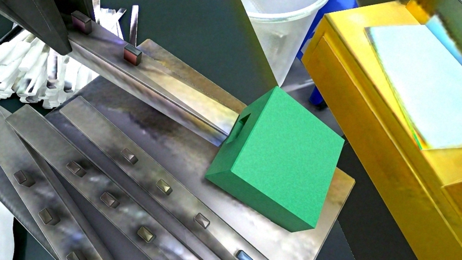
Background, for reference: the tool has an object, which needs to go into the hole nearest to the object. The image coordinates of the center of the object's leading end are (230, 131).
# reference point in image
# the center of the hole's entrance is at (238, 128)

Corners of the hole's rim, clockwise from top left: (239, 120), (251, 112), (236, 138), (225, 144)
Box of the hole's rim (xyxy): [225, 112, 251, 144]
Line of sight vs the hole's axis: 77°
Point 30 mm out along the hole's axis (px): (196, 98)
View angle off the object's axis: 83°
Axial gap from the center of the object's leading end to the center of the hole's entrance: 3.7 mm
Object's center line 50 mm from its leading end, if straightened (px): (155, 77)
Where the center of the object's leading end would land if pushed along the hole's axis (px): (235, 134)
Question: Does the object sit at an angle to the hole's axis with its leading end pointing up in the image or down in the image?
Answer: Up
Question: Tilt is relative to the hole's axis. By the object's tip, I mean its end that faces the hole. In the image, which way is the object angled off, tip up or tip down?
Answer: Tip up
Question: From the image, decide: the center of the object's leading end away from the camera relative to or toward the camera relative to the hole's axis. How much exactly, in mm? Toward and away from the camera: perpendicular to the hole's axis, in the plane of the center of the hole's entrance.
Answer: Hard to tell from this view: somewhere between 6.0 mm toward and 5.0 mm away. A closer look or another angle would help.
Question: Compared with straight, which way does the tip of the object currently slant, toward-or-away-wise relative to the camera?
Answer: Toward the camera
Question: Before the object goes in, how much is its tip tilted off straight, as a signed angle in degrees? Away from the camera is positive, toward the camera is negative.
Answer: -5°
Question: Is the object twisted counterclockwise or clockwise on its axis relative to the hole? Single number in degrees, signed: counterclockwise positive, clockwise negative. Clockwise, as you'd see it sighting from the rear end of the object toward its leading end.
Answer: 11
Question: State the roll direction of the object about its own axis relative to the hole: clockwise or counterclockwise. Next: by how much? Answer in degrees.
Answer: Counterclockwise, 11°
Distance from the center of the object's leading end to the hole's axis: 5.0 mm
